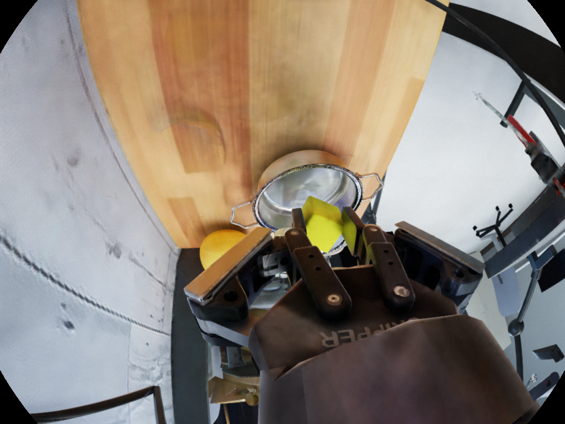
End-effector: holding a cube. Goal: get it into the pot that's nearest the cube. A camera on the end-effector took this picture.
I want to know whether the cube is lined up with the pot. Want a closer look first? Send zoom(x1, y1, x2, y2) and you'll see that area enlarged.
zoom(220, 110, 430, 320)
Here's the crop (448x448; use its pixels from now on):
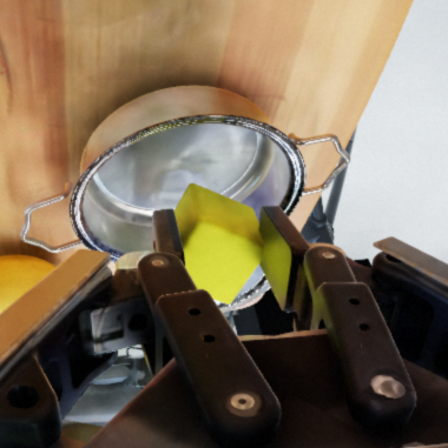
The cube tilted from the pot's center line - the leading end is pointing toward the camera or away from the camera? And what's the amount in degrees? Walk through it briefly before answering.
If it were straight, the cube would be seen about 56° from end-on
It's seen about 32° from end-on
Its back end leans 56 - 32 = 24° toward the camera, so its leading end points away from the camera
=> away, 24°
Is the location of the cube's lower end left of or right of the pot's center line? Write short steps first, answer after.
Leading end at (205, 223), pot at (191, 207)
Gap along the axis ≈ 10.0 mm
Pushed straight in, it lands at (200, 203)
Its miss has a component of 9.5 px right
Scale that way ≈ 2.41 px/mm
Offset = 9.5 / 2.41 = 3.9 mm
=> right
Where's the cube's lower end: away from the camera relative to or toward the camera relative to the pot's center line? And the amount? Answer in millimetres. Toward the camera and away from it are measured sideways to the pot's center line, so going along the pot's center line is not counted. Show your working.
Leading end at (205, 223), pot at (191, 207)
Gap along the axis ≈ 10.0 mm
Pushed straight in, it lands at (200, 203)
Its miss has a component of 1.0 px toward the camera
Scale that way ≈ 1.43 px/mm
Offset = 1.0 / 1.43 = 0.7 mm
=> toward, 0.7 mm
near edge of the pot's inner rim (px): (168, 125)
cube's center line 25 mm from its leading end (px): (214, 259)
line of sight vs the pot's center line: 54°
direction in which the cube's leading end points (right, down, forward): [0.00, -0.51, 0.86]
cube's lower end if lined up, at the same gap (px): (196, 226)
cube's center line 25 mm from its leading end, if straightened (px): (219, 276)
